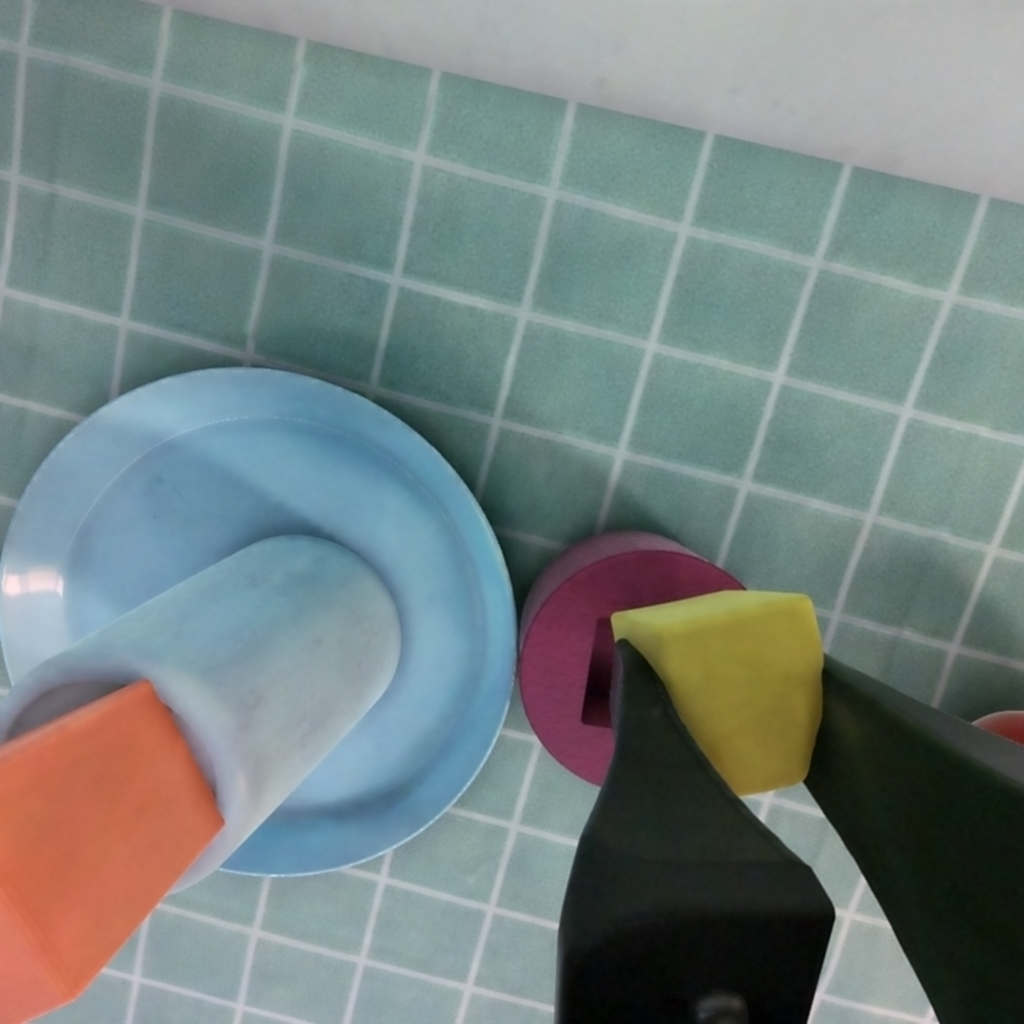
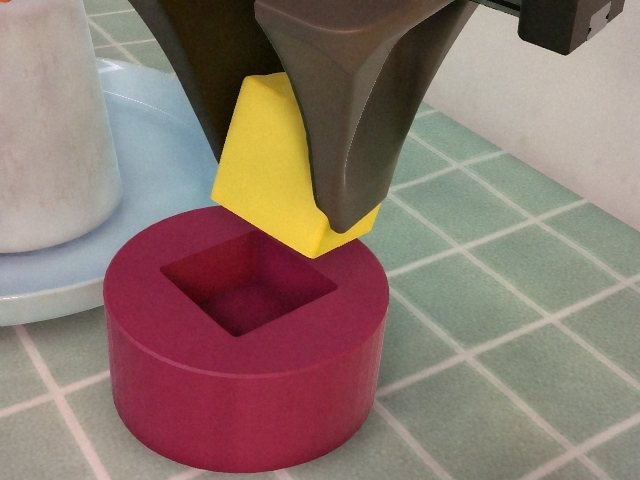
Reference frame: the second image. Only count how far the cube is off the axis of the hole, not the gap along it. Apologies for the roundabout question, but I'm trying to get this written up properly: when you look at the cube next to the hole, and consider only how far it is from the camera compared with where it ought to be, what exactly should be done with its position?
Move it closer to the camera

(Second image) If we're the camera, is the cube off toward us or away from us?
away from us

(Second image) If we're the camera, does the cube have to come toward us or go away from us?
toward us

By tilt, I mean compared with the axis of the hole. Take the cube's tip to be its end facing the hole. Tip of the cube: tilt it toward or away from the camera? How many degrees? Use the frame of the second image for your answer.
Away, 8°

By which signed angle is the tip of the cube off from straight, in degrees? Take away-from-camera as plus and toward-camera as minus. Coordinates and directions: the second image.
-8°

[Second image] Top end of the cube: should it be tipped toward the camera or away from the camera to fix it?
toward

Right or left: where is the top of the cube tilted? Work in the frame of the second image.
right

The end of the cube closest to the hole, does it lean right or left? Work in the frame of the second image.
It leans left.

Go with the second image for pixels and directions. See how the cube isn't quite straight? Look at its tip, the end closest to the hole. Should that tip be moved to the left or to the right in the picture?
Right

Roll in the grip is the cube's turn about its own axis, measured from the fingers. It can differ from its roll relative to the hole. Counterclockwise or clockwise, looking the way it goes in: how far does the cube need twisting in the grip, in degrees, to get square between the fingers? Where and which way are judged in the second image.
clockwise, 9 degrees

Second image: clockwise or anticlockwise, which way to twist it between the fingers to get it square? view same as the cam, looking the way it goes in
clockwise

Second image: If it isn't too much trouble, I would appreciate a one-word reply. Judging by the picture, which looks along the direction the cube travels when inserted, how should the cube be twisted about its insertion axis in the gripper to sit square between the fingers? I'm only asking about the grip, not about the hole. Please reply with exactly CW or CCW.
CW

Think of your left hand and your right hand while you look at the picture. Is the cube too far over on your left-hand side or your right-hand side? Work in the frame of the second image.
It's too far over on the right-hand side.

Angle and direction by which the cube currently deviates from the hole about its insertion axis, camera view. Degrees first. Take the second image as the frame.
16° counterclockwise
